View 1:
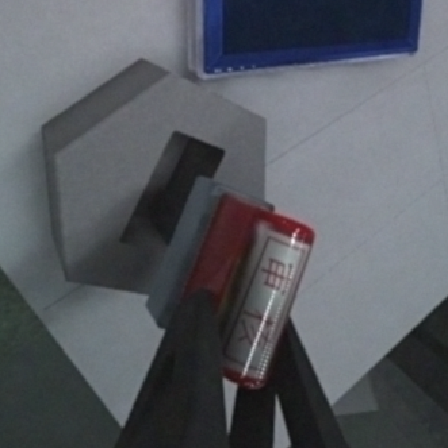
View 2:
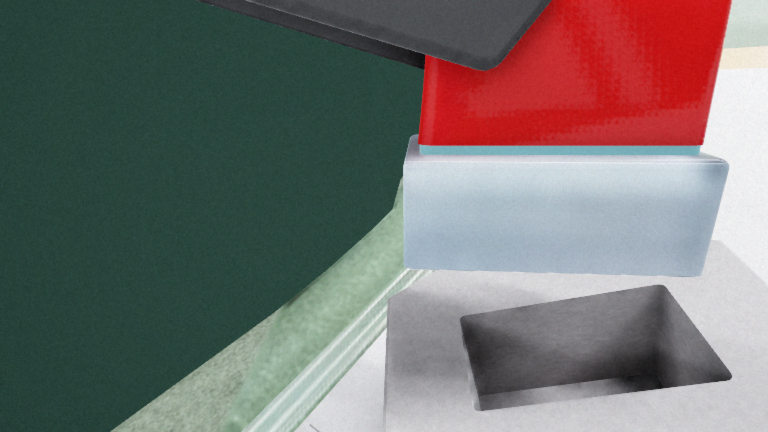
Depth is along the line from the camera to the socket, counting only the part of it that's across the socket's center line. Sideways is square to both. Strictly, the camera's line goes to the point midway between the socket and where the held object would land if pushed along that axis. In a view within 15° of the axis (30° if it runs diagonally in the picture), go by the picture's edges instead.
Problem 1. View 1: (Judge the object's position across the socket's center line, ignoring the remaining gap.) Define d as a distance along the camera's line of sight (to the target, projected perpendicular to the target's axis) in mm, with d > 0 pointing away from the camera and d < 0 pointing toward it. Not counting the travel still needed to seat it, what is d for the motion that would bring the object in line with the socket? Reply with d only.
-5
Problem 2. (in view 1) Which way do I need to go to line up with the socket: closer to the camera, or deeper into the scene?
Closer to the camera.
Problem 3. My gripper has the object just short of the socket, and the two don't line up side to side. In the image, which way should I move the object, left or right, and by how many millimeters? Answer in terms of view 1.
Right, 5 mm
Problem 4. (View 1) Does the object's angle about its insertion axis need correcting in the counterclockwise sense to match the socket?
Yes.
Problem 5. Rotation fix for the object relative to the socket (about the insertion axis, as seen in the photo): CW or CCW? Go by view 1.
CCW
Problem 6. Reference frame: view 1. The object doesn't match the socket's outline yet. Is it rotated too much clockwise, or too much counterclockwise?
It's rotated too much clockwise.
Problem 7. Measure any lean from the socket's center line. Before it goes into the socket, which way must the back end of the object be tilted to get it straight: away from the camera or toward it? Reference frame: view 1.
The back end must be tilted 17° away from the camera.
